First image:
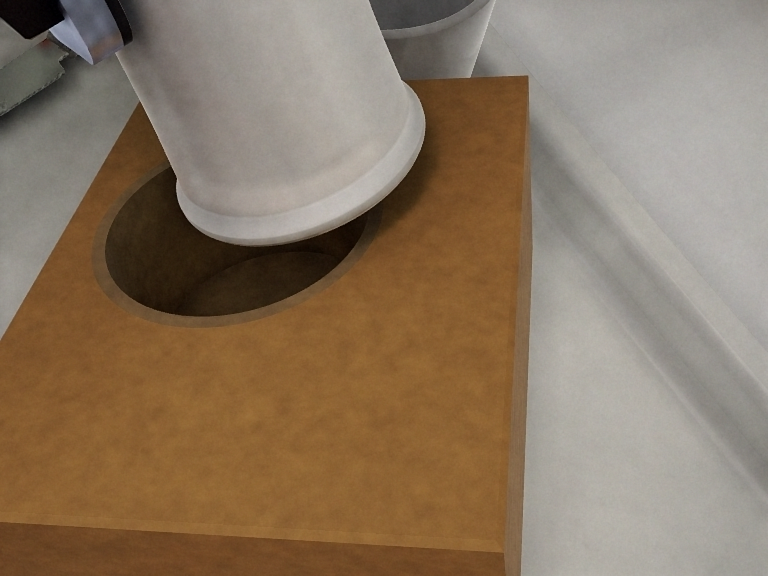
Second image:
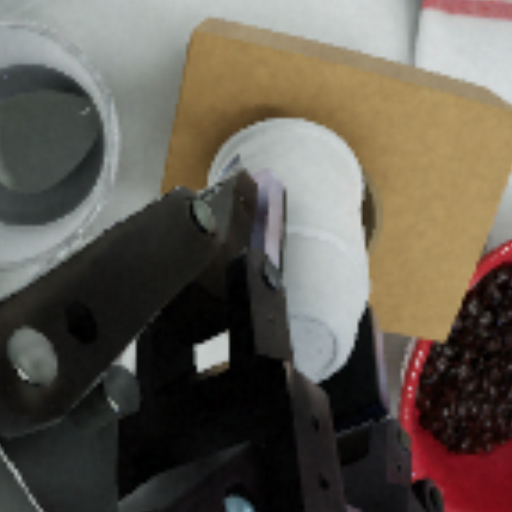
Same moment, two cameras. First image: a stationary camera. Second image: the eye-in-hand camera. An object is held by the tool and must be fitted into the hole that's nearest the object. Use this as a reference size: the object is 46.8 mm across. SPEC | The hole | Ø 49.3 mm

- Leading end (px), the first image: (301, 156)
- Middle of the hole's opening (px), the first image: (237, 218)
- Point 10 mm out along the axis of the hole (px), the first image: (223, 175)
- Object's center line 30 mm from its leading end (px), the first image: (237, 10)
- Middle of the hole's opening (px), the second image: (299, 220)
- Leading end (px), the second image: (285, 188)
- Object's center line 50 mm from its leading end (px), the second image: (289, 288)
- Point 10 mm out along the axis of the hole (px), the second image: (300, 232)
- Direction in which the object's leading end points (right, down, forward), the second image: [0.01, -0.51, 0.86]
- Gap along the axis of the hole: 8 mm
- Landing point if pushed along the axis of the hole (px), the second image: (285, 179)
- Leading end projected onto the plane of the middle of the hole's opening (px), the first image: (310, 191)
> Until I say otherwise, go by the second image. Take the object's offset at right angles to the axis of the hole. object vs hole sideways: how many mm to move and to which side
4 mm, right
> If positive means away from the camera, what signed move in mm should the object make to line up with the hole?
+14 mm
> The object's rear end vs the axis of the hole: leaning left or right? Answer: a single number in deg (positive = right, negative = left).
0
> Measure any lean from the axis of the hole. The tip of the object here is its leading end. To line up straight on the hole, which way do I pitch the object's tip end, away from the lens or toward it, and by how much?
Away from the lens, 9°
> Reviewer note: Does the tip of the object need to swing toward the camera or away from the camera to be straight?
The tip needs to swing 9° away from the camera.
